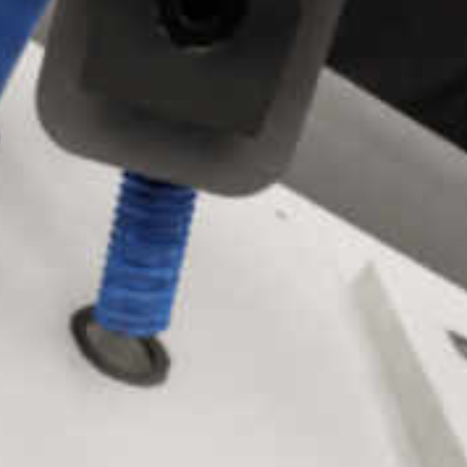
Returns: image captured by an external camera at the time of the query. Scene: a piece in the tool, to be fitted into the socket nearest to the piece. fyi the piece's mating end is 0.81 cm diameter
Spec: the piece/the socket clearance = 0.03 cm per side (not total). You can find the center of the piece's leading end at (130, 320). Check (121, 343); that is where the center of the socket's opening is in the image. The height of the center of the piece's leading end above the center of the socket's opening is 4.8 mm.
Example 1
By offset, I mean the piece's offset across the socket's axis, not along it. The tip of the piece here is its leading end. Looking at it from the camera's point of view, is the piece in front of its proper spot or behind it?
front
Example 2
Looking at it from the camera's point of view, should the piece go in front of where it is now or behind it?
behind
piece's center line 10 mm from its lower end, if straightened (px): (178, 247)
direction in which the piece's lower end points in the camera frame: [-0.20, 0.96, 0.21]
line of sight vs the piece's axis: 63°
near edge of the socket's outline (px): (109, 362)
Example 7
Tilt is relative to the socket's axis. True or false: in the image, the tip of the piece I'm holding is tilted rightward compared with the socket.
True
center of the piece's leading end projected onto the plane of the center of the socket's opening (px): (109, 353)
